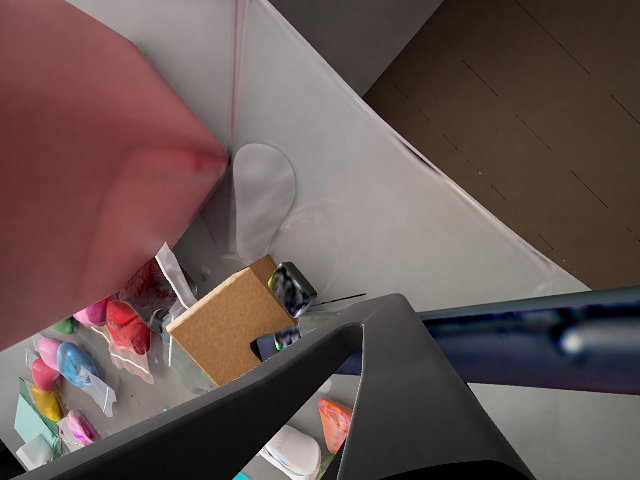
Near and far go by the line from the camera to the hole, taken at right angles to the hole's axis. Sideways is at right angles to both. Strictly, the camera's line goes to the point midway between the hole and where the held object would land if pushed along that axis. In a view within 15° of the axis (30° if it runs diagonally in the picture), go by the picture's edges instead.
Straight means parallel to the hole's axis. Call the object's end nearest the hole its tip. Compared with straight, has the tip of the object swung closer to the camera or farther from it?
closer
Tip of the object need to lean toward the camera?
No
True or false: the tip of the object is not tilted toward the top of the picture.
True
